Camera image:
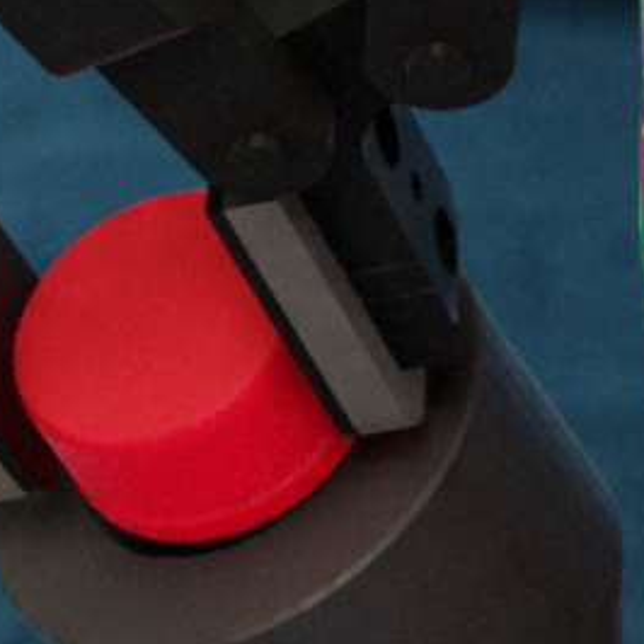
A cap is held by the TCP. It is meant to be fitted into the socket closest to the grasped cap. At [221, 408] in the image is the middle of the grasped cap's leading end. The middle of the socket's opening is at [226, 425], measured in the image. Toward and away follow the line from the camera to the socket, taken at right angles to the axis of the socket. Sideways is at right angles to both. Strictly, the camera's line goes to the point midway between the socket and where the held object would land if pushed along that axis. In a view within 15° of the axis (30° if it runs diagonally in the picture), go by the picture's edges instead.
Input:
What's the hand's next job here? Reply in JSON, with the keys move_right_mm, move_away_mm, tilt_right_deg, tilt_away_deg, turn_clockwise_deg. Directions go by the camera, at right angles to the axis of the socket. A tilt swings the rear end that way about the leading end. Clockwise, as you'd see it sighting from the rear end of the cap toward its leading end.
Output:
{"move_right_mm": -0.7, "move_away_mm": 1.4, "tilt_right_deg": -3, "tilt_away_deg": 8, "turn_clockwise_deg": 0}
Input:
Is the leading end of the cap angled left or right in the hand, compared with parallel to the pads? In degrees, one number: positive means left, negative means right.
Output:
0.7
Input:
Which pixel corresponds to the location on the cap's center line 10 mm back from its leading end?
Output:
[182, 350]
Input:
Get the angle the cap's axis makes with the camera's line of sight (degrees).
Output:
41.6
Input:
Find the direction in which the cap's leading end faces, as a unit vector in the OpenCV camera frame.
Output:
[0.42, 0.54, 0.73]
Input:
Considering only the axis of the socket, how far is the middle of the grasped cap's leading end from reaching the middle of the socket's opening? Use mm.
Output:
3.2 mm
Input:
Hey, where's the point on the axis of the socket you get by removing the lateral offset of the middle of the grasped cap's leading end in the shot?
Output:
[210, 405]
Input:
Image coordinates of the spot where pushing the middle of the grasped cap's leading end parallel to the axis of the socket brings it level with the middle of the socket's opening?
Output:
[237, 428]
